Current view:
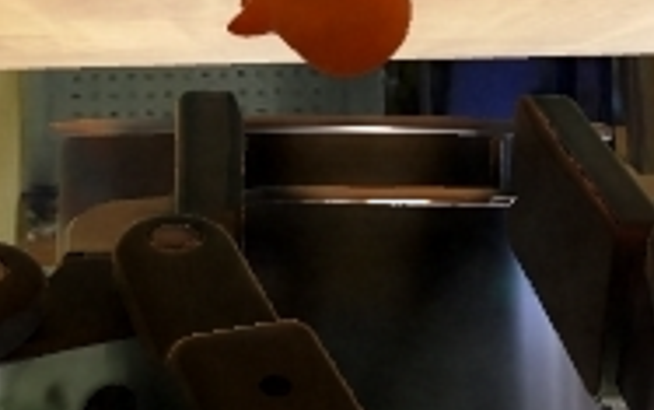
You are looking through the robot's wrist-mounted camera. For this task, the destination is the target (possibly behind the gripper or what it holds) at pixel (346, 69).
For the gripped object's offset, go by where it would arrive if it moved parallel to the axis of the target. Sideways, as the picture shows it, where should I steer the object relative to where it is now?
Further right
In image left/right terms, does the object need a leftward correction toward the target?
No
